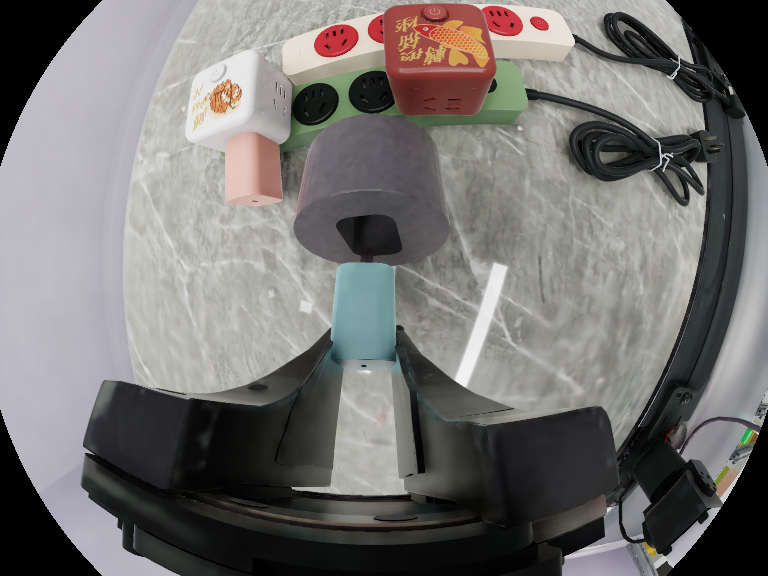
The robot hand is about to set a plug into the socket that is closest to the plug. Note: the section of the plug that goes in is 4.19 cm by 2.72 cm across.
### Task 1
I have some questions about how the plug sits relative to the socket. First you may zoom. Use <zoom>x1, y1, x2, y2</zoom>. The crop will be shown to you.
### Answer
<zoom>220, 100, 490, 370</zoom>
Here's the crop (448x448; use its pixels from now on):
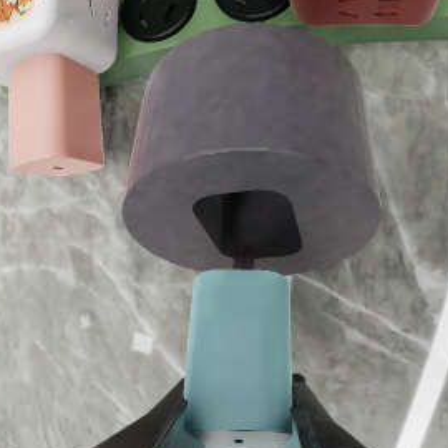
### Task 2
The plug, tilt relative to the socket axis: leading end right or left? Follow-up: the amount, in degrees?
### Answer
1° right
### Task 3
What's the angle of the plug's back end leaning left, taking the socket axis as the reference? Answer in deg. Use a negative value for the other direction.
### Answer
+1
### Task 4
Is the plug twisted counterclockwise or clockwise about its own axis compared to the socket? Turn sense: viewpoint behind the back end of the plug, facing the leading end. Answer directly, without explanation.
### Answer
Clockwise
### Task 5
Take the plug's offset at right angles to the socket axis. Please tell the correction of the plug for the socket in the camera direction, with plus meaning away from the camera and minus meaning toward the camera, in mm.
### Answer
-5.7 mm
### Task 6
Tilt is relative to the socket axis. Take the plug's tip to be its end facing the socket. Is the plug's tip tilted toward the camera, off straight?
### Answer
No.
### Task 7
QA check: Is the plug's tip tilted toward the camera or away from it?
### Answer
The tip is tilted 5° away from the camera.
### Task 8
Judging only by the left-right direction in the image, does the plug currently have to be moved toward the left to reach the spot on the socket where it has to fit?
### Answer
No
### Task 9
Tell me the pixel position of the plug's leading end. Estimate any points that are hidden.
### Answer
[244, 255]
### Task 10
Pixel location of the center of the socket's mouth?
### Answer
[251, 229]
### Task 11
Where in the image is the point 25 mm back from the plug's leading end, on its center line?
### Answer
[241, 328]
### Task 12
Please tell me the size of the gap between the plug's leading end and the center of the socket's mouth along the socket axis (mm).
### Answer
6.5
